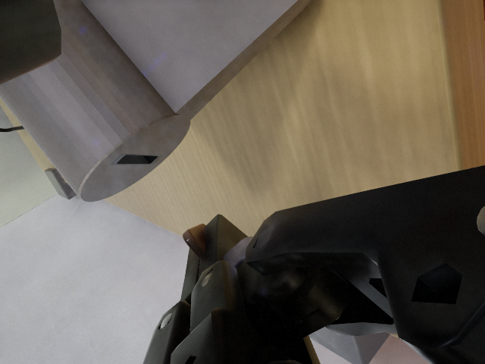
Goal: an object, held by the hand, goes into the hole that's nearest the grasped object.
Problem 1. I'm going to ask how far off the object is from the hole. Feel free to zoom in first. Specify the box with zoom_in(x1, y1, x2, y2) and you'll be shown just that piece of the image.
zoom_in(70, 110, 220, 260)
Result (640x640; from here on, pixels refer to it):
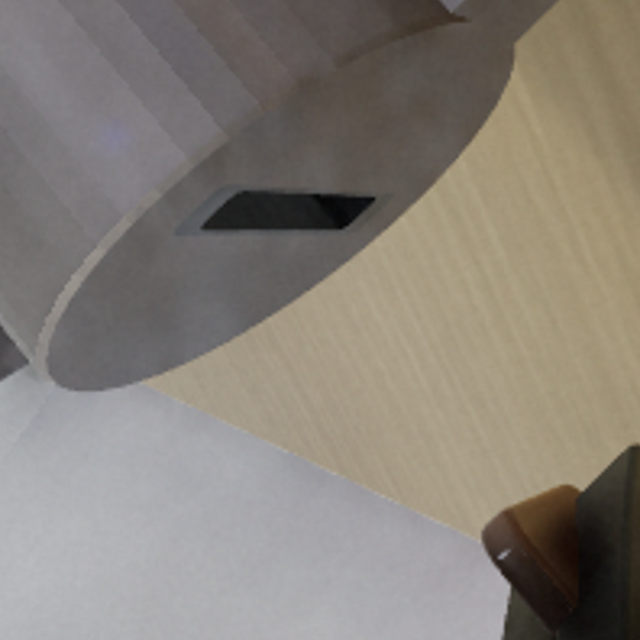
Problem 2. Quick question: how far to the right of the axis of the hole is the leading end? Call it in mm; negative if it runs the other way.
-0.5
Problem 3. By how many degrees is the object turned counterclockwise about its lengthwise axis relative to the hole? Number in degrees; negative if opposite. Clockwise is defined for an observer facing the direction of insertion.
-4
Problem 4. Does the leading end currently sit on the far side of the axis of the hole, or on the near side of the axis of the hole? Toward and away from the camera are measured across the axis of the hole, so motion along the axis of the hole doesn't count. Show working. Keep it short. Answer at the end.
Leading end at [524, 503], hole at [295, 212]
Gap along the axis ≈ 29.7 mm
Pushed straight in, it lands at [277, 200]
Its miss has a component of 20.0 px to the near side
Scale that way ≈ 3.9 px/mm
Offset = 20.0 / 3.9 = 5.1 mm
So: Near side
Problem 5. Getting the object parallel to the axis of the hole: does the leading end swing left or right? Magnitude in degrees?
1° right
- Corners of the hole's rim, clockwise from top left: [195, 230], [237, 190], [379, 197], [343, 230]
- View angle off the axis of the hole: 73°
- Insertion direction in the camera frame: [-0.64, -0.76, 0.09]
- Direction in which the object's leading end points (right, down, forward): [-0.65, -0.75, 0.09]
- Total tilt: 1°
